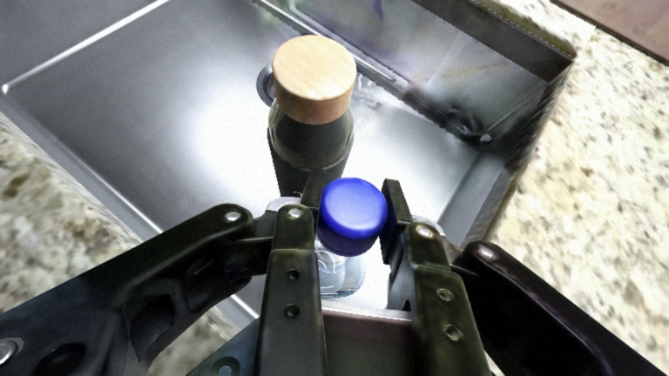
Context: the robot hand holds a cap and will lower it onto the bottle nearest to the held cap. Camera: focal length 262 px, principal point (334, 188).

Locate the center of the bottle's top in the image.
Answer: (334, 243)
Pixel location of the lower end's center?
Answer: (346, 225)
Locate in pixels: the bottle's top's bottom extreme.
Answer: (334, 265)
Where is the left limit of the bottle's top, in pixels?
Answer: (313, 243)
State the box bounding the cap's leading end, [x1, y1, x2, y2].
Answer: [314, 198, 377, 257]
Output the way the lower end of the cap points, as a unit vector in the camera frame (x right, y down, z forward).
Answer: [-0.11, 0.55, 0.83]
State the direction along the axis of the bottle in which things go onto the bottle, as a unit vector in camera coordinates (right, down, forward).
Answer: [-0.11, 0.36, 0.92]
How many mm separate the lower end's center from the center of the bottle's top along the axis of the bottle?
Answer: Hard to tell when looking along the axis: about 35 to 52 mm. A look from the side would settle it.
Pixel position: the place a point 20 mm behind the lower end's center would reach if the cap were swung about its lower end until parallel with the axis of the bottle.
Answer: (354, 214)
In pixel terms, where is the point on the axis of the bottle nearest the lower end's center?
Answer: (343, 230)
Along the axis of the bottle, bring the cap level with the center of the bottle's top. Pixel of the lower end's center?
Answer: (336, 240)
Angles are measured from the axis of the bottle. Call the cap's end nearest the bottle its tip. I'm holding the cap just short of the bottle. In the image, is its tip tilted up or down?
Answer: Down
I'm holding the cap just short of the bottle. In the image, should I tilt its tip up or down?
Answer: Up
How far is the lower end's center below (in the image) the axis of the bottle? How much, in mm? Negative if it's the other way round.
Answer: -2.4
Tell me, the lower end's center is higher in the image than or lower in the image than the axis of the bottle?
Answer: Higher
